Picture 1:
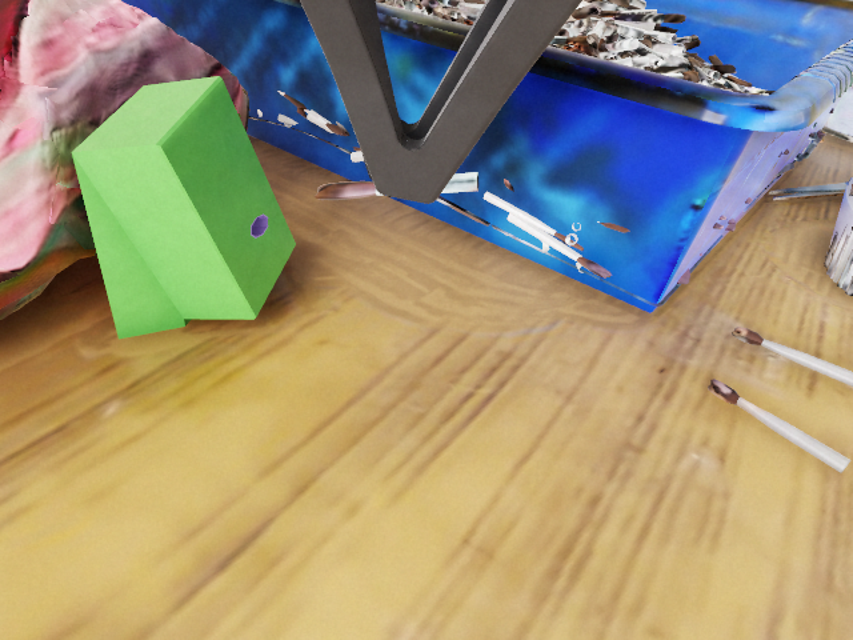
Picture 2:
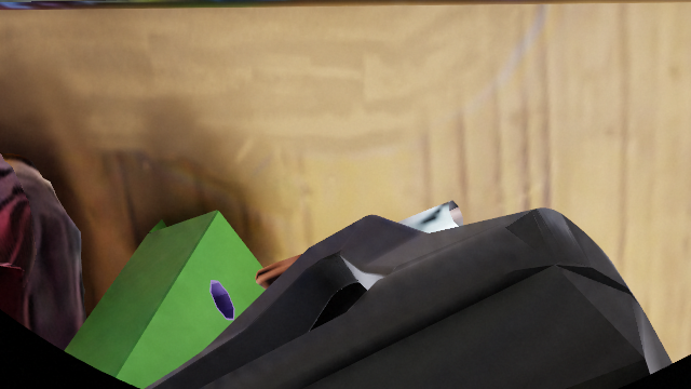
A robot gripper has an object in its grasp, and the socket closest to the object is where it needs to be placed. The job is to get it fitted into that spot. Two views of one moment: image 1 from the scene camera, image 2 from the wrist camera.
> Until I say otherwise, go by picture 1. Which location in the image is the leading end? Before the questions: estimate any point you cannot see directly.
(315, 192)

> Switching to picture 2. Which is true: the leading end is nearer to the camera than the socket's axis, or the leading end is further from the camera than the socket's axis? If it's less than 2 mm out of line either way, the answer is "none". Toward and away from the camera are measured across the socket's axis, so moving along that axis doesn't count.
nearer

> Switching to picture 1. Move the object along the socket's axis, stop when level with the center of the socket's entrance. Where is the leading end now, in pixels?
(257, 195)

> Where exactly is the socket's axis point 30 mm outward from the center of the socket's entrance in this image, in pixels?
(364, 221)

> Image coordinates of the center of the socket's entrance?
(259, 226)

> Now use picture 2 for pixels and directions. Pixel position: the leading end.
(261, 289)

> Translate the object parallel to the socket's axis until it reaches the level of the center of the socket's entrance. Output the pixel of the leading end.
(196, 306)

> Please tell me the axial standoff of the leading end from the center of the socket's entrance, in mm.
16.8

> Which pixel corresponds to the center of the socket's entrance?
(222, 300)

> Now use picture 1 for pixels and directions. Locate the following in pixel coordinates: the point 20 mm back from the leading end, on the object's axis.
(390, 187)

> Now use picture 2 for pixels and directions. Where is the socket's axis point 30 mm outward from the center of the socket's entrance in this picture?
(341, 269)

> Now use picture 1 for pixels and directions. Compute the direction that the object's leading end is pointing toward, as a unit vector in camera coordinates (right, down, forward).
[-0.98, 0.02, 0.20]

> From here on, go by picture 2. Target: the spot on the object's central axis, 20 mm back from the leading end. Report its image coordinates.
(346, 256)

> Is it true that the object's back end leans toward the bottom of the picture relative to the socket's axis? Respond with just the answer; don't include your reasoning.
no

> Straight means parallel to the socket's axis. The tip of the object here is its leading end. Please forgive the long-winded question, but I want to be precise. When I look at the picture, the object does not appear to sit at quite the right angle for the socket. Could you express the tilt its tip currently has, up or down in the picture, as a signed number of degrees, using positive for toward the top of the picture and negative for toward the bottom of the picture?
-5°
